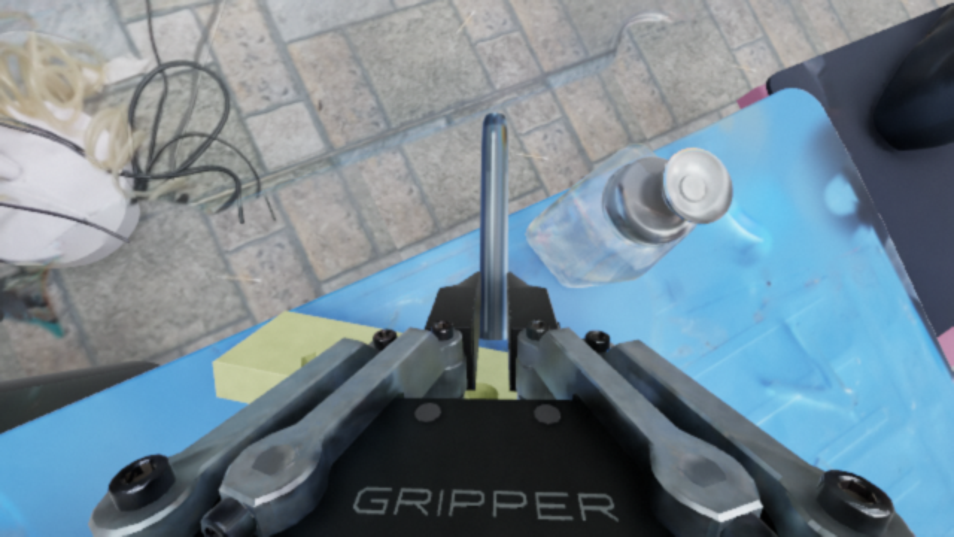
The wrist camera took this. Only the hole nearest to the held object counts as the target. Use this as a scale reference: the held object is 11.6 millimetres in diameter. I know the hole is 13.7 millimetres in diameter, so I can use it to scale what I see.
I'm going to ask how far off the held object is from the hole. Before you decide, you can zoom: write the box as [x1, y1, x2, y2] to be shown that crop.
[400, 220, 610, 430]
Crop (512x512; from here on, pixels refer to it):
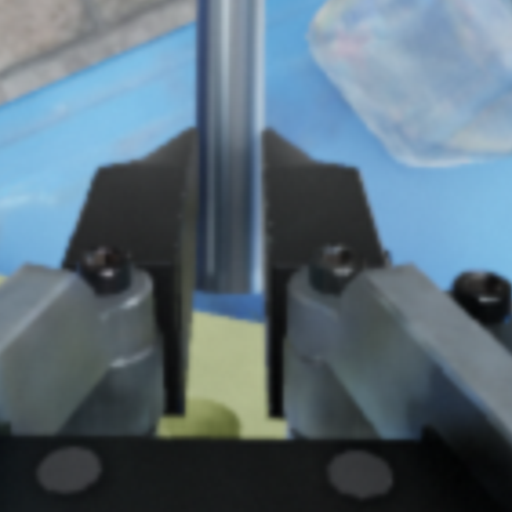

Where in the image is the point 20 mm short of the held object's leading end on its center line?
[229, 167]

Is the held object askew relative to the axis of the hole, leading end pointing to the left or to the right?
right

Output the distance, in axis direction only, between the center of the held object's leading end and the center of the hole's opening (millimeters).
27.2

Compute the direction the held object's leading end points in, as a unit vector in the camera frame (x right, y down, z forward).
[-0.01, 1.00, -0.05]

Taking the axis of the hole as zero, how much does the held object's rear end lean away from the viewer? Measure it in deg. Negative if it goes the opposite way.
+22

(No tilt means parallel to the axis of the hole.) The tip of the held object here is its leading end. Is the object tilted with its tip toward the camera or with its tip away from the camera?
It's tilted 22° with its tip toward the camera.

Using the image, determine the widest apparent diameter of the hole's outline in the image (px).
79

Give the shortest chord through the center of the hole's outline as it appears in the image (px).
51

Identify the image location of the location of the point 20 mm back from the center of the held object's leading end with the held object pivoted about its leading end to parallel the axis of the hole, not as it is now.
[248, 179]

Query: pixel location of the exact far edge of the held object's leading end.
[231, 284]

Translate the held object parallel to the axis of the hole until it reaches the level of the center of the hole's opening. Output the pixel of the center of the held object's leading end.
[204, 423]

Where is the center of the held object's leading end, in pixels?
[228, 289]

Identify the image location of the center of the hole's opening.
[202, 422]
